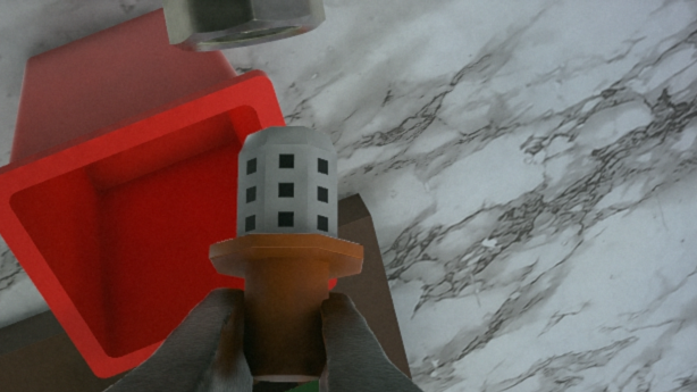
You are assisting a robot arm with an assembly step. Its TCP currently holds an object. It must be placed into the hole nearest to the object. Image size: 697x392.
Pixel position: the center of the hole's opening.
(249, 38)

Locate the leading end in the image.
(289, 140)

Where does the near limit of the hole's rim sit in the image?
(247, 31)

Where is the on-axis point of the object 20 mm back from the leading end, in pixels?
(287, 249)

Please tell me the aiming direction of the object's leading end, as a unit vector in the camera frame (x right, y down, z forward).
[0.01, -0.97, 0.25]

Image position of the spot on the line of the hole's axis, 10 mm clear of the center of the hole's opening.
(259, 95)

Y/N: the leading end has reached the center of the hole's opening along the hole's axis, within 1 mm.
No

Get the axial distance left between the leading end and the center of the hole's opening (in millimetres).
19

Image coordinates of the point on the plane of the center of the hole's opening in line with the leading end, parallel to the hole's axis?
(270, 33)

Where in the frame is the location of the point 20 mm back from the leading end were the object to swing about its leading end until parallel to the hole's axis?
(308, 250)

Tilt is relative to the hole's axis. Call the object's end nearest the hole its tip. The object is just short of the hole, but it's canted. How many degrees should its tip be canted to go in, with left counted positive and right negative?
+10°

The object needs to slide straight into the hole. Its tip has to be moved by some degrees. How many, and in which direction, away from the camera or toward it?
22 degrees, toward the camera.

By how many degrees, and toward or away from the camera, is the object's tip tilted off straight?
22 degrees, away from the camera.

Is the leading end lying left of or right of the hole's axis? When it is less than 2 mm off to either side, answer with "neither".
Right
